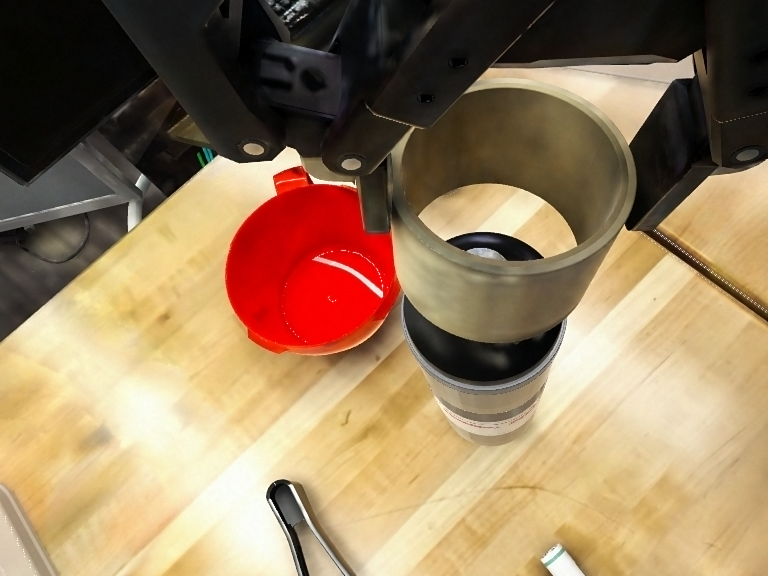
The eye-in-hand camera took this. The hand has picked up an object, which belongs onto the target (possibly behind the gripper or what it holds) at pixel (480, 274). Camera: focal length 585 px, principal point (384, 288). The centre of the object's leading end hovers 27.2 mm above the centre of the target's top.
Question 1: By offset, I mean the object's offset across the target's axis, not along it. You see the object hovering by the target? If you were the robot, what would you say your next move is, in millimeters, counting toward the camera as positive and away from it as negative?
-3.4 mm
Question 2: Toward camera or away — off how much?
3.4 mm toward the camera.
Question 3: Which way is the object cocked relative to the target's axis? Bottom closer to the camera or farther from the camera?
closer
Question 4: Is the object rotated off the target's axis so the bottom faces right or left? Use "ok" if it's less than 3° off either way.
left
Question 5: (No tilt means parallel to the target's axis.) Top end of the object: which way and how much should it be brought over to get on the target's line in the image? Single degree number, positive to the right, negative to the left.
-6°
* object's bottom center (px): (490, 253)
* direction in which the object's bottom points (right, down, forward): [0.07, 0.44, 0.89]
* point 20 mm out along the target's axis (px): (478, 253)
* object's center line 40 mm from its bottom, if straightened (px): (490, 192)
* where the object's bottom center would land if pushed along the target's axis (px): (491, 282)
